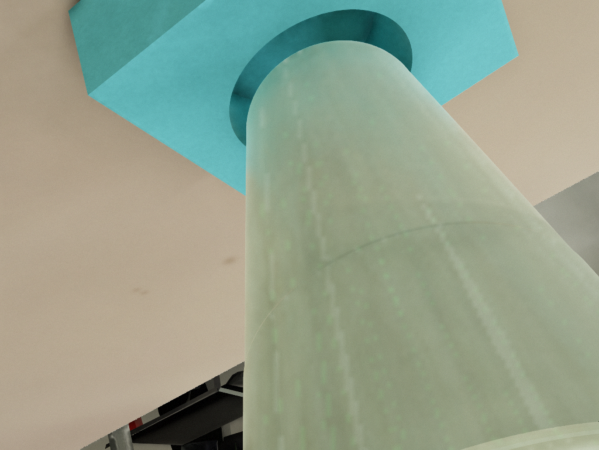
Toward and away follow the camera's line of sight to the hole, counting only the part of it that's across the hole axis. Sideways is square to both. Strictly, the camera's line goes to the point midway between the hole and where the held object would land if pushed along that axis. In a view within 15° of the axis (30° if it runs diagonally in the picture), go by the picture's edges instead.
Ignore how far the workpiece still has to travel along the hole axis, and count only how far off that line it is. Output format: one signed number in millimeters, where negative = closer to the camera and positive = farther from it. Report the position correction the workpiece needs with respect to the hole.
-3.7
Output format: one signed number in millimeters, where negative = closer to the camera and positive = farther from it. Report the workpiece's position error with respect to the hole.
3.7
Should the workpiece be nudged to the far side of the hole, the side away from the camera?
No
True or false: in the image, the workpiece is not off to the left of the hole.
False
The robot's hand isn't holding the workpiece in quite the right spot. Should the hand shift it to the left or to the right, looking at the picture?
It should shift it to the right.
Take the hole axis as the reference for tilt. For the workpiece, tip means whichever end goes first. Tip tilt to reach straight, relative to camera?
22° toward the camera.
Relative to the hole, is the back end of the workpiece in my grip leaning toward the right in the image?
No
